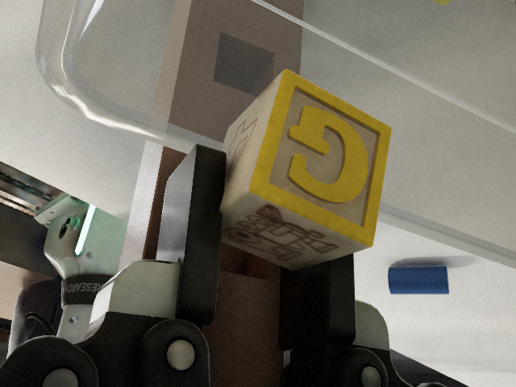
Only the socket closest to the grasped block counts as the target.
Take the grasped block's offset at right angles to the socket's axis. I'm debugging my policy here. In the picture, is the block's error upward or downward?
Downward
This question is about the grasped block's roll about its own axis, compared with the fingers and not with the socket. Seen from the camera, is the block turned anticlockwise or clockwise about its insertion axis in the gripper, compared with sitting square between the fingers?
Clockwise
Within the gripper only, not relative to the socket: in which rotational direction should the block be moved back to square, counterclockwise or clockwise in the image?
Counterclockwise
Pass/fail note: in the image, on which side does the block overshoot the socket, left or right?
Right
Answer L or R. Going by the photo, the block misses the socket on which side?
R
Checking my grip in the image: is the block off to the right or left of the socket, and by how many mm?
Right, 1.3 mm
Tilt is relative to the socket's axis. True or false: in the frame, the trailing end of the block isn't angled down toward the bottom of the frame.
False
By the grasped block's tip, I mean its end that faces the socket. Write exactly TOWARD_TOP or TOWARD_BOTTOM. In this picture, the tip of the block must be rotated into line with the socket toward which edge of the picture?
TOWARD_BOTTOM
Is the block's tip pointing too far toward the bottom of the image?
No
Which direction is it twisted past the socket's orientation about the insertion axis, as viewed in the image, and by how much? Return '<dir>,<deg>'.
clockwise,9
